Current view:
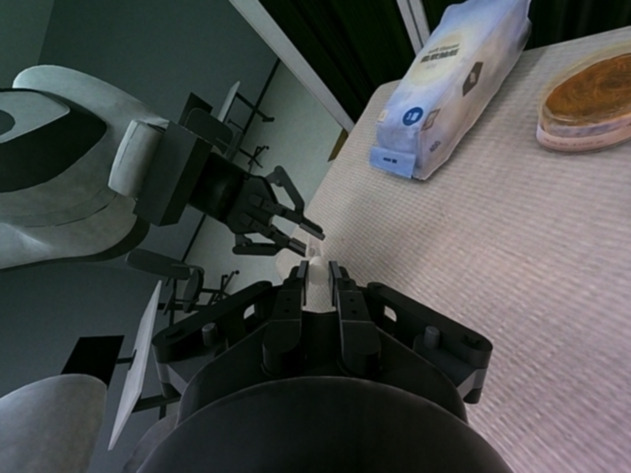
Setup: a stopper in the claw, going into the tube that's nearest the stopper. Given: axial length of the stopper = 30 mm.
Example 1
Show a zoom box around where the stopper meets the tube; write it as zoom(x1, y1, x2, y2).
zoom(250, 200, 350, 300)
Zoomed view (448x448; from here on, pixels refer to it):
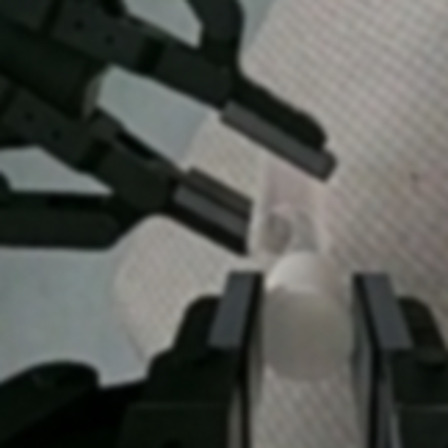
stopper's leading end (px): (305, 285)
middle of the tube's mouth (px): (288, 244)
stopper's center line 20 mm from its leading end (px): (305, 317)
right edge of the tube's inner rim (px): (325, 243)
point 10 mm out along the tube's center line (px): (289, 257)
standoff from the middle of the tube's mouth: 17 mm
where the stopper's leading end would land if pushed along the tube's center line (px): (303, 261)
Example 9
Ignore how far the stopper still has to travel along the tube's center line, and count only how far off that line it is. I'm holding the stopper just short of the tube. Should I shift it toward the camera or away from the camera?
I should shift it toward the camera.
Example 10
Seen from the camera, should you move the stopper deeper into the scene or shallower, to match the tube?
Shallower
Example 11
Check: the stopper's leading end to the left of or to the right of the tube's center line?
right
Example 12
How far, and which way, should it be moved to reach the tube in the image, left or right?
3 mm left
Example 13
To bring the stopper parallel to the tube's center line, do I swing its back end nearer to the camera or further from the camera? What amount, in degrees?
0.8 degrees further
